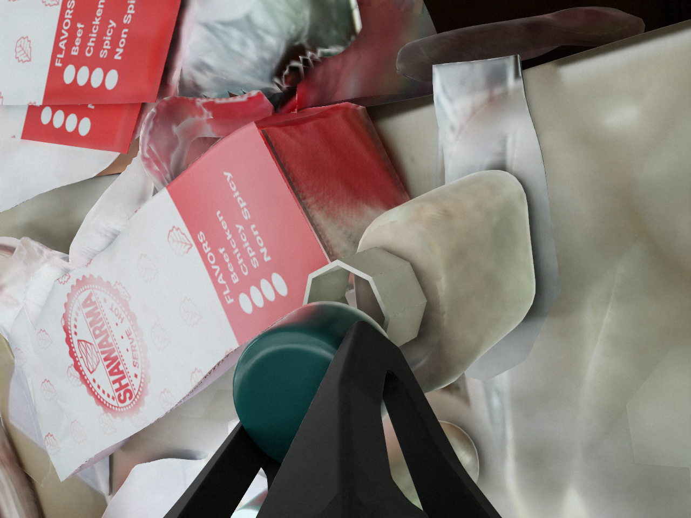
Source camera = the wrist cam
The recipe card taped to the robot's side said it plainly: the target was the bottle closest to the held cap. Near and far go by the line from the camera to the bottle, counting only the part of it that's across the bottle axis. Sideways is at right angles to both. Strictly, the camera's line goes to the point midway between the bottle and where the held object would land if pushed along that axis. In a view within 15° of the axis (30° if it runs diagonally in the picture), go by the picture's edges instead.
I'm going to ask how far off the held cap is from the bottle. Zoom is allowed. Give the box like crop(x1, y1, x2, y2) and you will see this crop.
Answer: crop(190, 168, 540, 518)
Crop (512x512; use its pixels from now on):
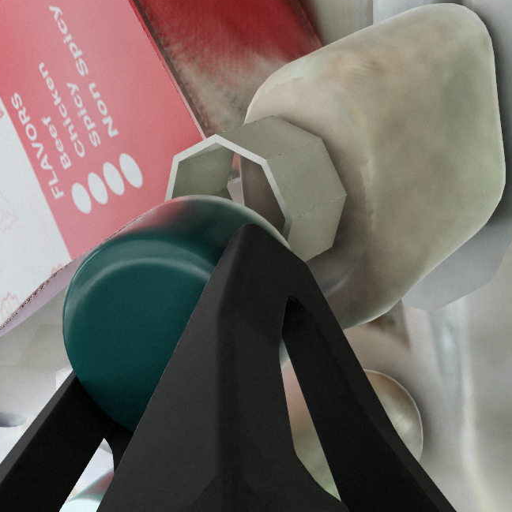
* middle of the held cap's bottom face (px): (209, 292)
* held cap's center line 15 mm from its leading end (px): (176, 326)
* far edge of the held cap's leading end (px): (133, 331)
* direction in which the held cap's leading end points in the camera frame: [0.34, -0.22, 0.91]
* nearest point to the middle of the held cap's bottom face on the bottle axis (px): (185, 231)
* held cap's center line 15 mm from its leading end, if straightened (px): (152, 322)
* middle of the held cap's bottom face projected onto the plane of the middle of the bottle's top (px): (247, 273)
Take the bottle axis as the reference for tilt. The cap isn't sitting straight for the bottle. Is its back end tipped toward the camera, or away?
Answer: Toward
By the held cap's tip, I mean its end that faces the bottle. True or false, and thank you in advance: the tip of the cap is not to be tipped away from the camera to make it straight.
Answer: True
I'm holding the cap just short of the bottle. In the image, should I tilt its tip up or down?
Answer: Down
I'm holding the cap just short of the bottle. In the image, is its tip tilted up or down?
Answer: Up
